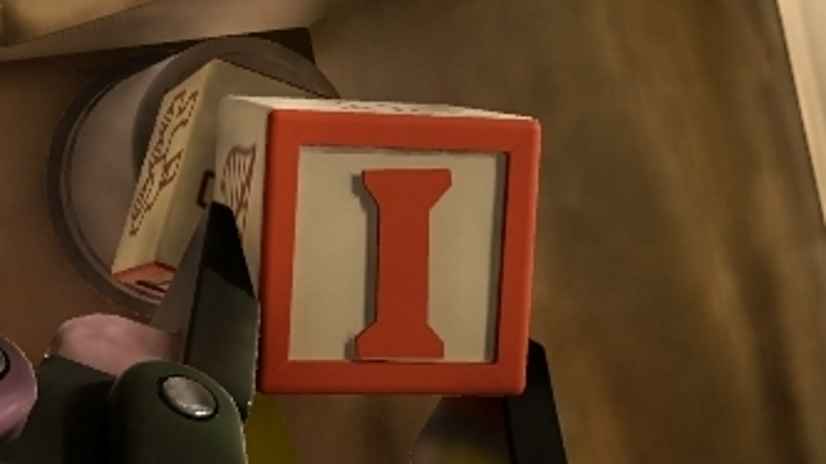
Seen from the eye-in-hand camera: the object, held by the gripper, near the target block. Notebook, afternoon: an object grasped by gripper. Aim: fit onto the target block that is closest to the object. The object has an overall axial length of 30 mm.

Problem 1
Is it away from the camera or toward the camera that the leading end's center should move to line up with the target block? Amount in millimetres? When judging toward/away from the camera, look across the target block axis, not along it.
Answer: Away, 2 mm
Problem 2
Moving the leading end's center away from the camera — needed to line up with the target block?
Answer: Yes
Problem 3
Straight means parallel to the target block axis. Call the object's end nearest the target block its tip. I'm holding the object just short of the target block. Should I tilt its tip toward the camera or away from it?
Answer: Toward the camera.
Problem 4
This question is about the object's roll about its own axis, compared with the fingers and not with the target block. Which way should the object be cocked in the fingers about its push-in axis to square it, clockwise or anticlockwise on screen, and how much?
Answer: clockwise, 21°
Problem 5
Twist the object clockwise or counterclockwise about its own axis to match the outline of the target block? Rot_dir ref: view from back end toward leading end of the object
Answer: Clockwise
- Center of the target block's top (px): (286, 192)
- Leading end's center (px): (330, 220)
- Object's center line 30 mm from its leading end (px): (399, 256)
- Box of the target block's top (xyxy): [152, 52, 412, 331]
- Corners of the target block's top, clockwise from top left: (215, 52), (412, 123), (357, 331), (152, 265)
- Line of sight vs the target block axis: 19°
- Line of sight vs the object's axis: 16°
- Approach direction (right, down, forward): [-0.28, 0.14, 0.95]
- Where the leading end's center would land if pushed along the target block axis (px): (285, 232)
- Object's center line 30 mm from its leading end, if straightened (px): (427, 194)
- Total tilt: 14°
